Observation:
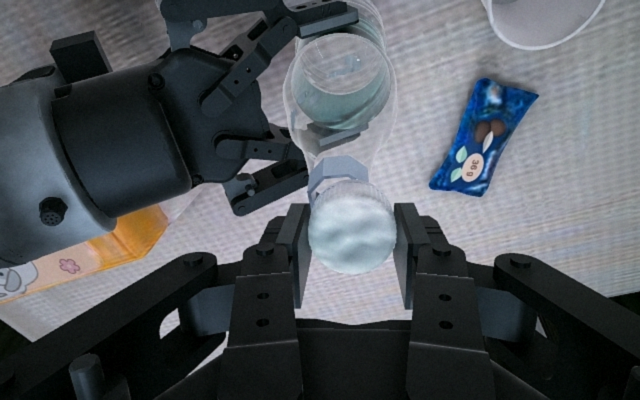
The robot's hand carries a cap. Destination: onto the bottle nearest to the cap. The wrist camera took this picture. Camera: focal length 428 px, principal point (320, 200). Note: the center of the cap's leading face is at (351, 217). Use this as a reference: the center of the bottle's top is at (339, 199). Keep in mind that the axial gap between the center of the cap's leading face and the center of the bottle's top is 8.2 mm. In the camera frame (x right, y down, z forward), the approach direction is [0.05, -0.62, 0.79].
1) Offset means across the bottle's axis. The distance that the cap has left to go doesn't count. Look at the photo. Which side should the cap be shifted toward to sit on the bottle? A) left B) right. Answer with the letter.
A

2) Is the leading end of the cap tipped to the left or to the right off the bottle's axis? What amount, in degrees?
1° right
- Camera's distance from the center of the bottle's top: 17.1 cm

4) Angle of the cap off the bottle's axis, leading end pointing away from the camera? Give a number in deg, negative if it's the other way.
17
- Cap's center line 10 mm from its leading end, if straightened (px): (352, 235)
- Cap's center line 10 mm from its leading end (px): (351, 228)
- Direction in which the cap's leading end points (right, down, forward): [0.07, -0.36, 0.93]

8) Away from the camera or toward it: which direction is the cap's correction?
Toward the camera.
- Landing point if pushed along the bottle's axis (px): (351, 204)
